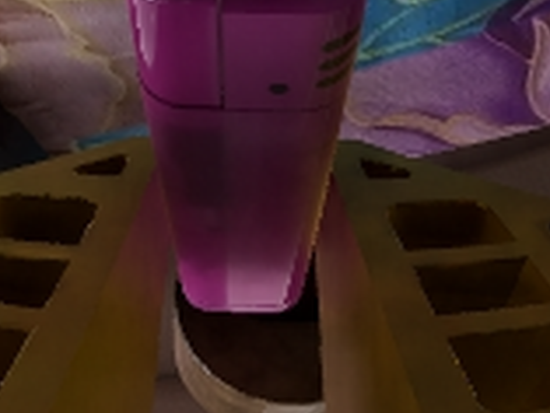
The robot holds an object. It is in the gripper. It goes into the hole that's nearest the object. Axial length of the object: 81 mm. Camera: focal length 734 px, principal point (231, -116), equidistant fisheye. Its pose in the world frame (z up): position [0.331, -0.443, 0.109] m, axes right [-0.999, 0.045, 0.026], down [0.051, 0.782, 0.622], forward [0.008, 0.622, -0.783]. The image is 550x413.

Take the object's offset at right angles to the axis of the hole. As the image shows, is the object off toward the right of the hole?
No

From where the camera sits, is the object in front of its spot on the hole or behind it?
in front

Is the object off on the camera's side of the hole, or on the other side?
the camera's side

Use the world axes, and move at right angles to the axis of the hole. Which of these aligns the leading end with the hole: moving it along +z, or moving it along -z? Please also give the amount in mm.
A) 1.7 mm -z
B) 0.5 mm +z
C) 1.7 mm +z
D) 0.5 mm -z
A

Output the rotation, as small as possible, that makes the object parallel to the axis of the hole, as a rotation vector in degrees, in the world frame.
[2, 0, -4]

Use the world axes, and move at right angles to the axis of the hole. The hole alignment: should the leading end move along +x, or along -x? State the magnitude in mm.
9.9 mm -x

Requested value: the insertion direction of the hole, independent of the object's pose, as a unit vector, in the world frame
[0.10, 0.99, 0.00]

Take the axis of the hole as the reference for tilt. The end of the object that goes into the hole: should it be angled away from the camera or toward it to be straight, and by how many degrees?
Toward the camera, 3°

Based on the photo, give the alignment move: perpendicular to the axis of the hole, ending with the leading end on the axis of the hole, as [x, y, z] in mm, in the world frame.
[-9.9, 1.0, -1.7]
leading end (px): (242, 285)
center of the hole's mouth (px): (293, 294)
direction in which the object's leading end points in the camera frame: [0.01, 0.76, 0.65]
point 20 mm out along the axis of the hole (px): (309, 252)
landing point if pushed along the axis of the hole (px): (238, 303)
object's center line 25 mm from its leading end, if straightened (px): (255, 224)
